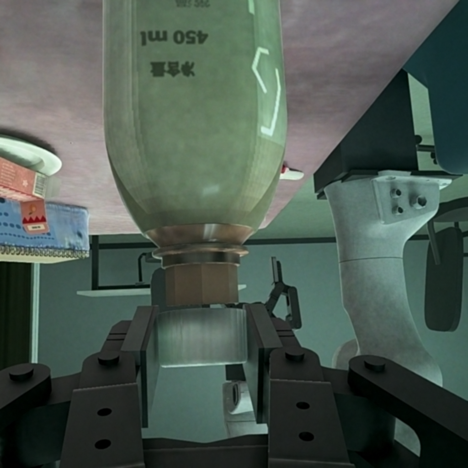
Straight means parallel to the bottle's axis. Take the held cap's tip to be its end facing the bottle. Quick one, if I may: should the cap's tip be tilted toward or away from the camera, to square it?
Toward
